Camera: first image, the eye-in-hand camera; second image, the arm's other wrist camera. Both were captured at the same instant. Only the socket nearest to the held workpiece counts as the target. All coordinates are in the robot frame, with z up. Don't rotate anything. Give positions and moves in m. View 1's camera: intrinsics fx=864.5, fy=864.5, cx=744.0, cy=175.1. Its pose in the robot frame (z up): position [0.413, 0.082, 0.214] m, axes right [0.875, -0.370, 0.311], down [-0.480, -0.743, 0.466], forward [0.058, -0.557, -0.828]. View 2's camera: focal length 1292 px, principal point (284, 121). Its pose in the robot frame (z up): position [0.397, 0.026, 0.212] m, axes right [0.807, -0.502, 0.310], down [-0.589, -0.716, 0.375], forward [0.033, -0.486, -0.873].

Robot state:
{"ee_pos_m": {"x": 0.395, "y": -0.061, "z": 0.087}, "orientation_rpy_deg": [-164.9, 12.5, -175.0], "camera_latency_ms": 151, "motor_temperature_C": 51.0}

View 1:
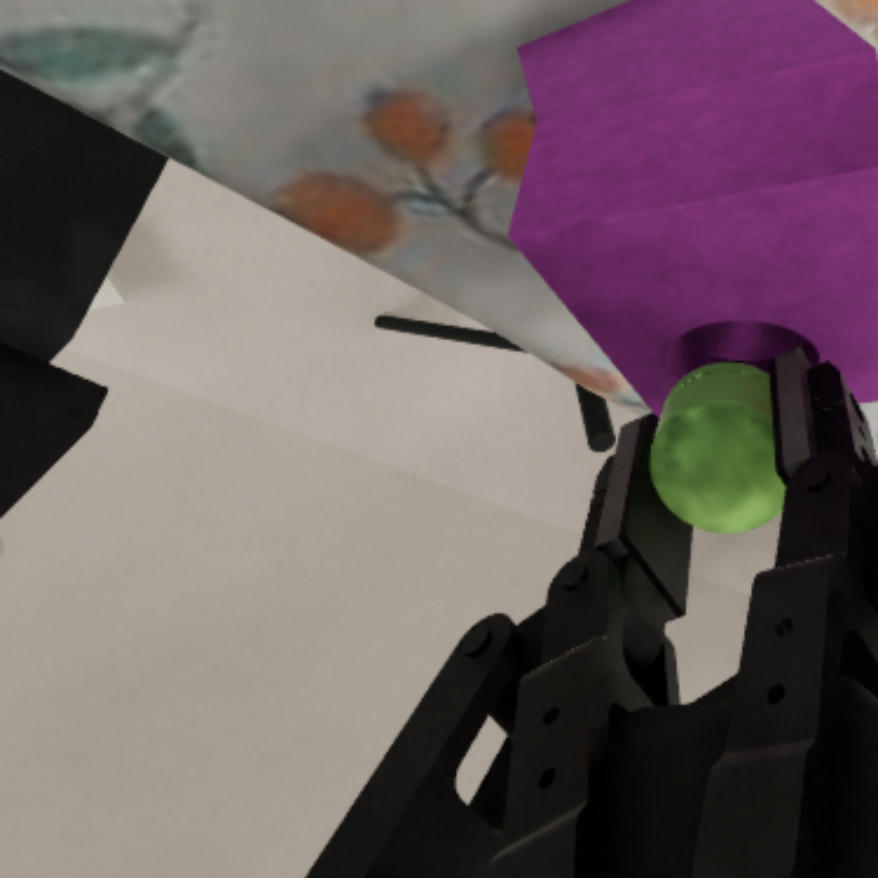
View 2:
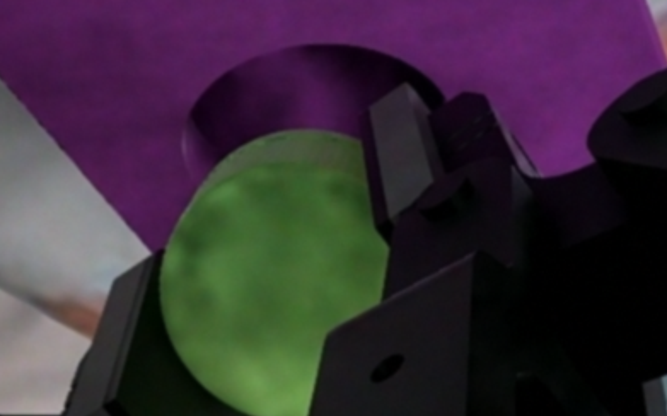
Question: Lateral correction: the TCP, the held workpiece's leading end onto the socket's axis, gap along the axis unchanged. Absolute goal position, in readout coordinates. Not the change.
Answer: {"x": 0.398, "y": -0.058, "z": 0.089}
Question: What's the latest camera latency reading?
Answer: 151 ms
